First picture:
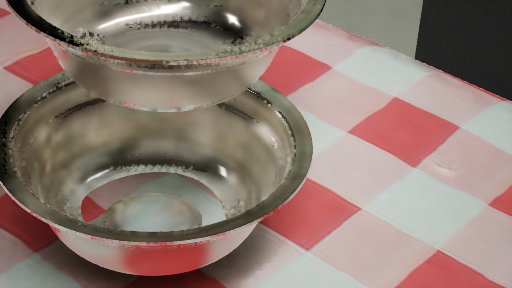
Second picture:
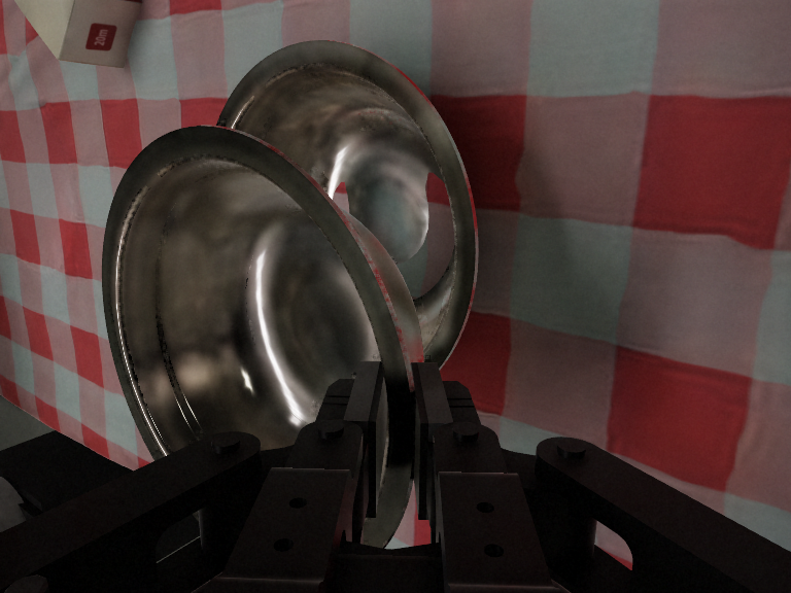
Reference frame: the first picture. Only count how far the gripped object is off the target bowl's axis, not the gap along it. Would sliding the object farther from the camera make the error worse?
Yes

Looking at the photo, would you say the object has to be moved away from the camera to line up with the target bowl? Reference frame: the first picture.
No

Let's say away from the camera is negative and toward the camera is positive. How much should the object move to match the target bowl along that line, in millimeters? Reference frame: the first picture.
+33 mm

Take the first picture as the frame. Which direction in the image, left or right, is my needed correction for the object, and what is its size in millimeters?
Left, 5 mm
